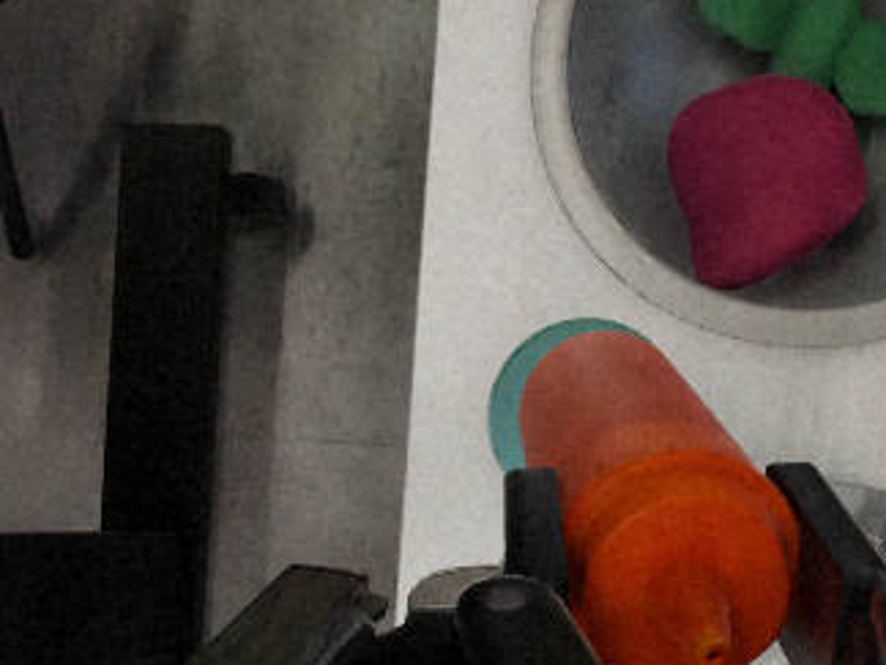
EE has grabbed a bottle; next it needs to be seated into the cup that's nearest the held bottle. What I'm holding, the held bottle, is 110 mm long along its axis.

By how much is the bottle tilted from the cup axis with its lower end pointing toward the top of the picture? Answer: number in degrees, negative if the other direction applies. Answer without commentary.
21
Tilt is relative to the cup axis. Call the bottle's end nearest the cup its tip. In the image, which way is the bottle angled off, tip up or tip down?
Tip up
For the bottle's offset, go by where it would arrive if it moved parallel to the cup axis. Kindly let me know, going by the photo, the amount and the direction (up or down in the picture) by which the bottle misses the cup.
Down, 4 mm
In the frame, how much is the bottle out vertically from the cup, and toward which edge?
4 mm, toward the bottom edge
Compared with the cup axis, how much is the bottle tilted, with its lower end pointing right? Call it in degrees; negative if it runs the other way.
-10
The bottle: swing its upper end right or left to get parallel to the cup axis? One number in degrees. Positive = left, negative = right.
10
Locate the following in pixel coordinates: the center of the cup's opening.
[584, 417]
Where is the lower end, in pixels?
[601, 412]
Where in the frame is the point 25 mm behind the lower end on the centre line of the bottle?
[617, 448]
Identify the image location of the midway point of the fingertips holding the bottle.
[655, 524]
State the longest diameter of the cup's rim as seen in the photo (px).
190
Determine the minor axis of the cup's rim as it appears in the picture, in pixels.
185
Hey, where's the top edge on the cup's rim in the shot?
[584, 322]
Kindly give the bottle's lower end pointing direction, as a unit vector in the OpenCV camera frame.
[-0.02, -0.40, 0.92]
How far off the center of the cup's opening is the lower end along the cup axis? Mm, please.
Unclear when looking along the axis: about 20 to 48 mm. A look from the side would settle it.
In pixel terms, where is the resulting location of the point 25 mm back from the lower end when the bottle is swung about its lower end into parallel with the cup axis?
[593, 397]
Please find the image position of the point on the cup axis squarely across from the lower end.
[569, 395]
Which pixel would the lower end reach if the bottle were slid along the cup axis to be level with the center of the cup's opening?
[611, 431]
